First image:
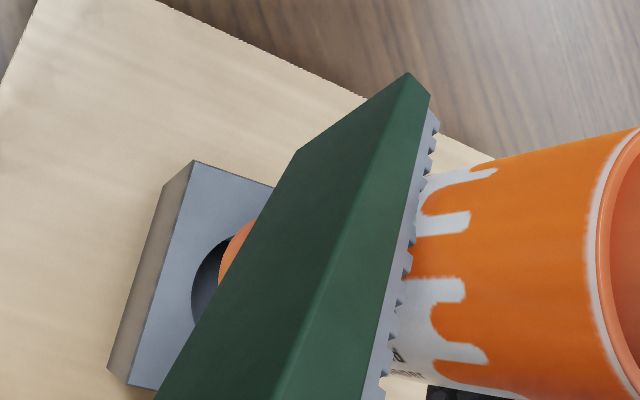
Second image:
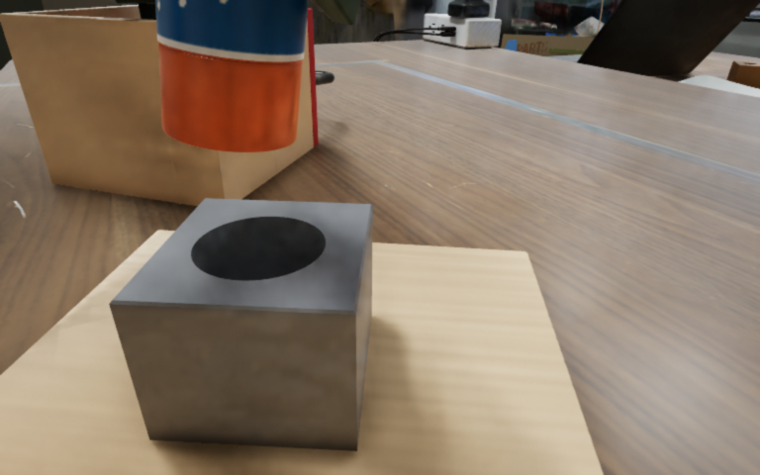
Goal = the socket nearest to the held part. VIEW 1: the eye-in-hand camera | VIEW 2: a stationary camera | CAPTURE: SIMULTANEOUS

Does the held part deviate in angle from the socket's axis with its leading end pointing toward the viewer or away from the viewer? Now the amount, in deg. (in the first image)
toward, 8.0°
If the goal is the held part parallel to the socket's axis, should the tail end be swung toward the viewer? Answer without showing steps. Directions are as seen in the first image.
yes
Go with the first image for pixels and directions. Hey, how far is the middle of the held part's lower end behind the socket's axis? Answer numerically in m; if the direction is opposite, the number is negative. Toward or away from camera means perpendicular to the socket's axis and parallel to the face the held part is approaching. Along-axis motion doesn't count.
-0.0032
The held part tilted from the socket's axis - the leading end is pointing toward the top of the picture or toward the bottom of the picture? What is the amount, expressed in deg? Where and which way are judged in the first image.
up, 0.6°
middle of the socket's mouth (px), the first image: (258, 298)
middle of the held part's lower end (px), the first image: (284, 283)
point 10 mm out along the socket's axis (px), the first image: (272, 298)
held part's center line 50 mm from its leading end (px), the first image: (472, 277)
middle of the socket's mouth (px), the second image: (260, 244)
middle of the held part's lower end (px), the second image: (232, 132)
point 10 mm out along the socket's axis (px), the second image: (255, 205)
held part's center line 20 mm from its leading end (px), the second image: (233, 31)
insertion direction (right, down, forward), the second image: [-0.02, 0.88, 0.47]
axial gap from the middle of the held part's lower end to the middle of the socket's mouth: 0.0262 m
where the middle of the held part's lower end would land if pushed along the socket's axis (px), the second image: (245, 240)
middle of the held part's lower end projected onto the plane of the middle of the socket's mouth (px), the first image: (244, 285)
